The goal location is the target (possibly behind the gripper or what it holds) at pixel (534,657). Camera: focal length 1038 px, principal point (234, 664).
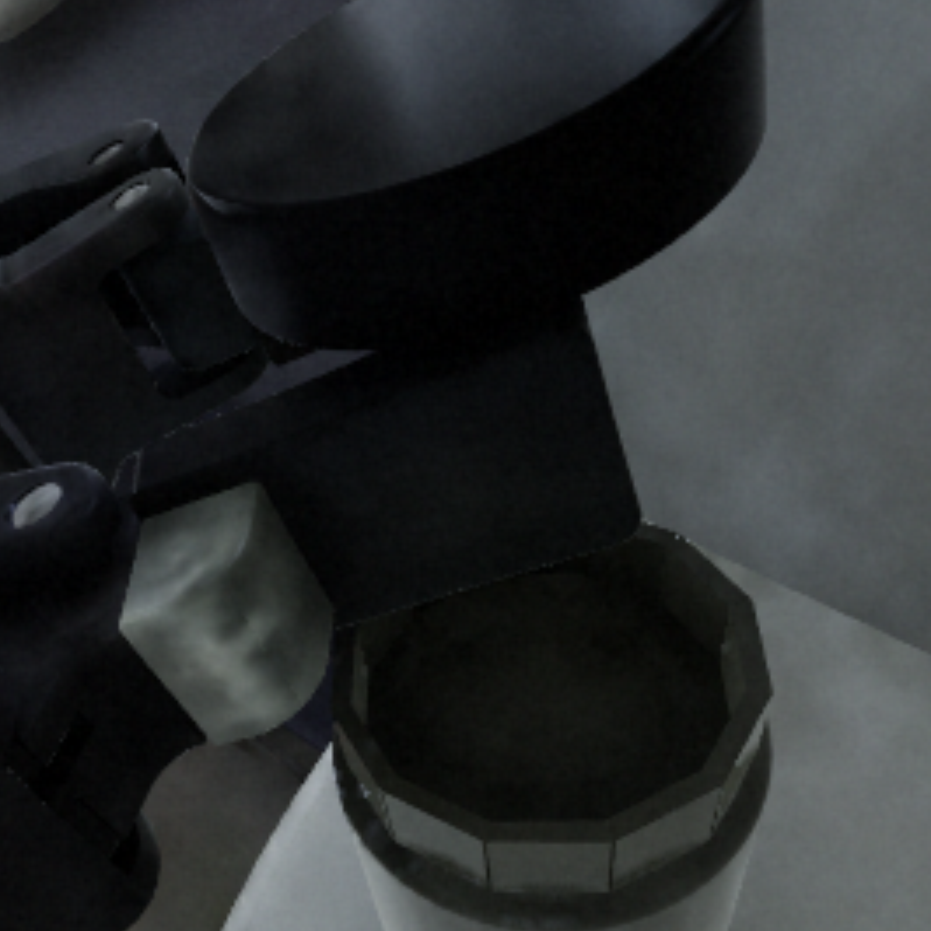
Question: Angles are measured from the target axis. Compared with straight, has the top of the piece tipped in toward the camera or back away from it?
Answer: It has tipped 4.1 degrees back away from the camera.
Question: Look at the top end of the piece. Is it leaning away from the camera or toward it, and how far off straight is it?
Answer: Away from the camera, 4.1 degrees
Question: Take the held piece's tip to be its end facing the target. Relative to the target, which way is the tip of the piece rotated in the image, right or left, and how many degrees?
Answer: Right, 8.6 degrees
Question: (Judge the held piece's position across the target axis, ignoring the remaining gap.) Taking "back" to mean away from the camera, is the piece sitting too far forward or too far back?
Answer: too far back
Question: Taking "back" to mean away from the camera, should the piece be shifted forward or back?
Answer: forward
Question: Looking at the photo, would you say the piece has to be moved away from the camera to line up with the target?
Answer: No
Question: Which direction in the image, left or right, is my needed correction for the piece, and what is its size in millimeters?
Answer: Right, 2.9 mm
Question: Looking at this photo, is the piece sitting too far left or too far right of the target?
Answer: It's sitting too far left.
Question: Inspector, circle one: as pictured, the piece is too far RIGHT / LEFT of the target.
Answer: Left
